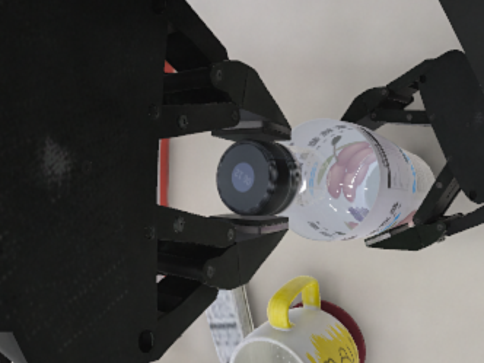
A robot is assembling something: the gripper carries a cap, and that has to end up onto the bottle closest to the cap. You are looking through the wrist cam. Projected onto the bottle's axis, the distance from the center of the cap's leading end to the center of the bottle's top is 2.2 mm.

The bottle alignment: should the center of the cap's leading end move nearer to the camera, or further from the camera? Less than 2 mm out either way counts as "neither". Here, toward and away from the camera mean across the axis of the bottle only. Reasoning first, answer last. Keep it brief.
Leading end at [270, 178], bottle at [282, 173]
Gap along the axis ≈ 2.2 mm
Pushed straight on, it lands at [273, 179]
Its miss has a component of 8.3 px further from the camera
Scale that way ≈ 1.9 px/mm
Offset = 8.3 / 1.9 = 4.4 mm
Answer: Nearer
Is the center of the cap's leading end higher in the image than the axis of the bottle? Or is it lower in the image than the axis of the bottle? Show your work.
Leading end at [270, 178], bottle at [282, 173]
Gap along the axis ≈ 2.2 mm
Pushed straight on, it lands at [273, 179]
Its miss has a component of 6.8 px toward the bottom of the picture
Scale that way ≈ 2.32 px/mm
Offset = 6.8 / 2.32 = 2.9 mm
Answer: Lower
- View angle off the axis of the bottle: 32°
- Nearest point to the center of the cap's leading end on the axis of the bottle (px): [279, 172]
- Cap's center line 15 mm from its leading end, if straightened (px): [250, 176]
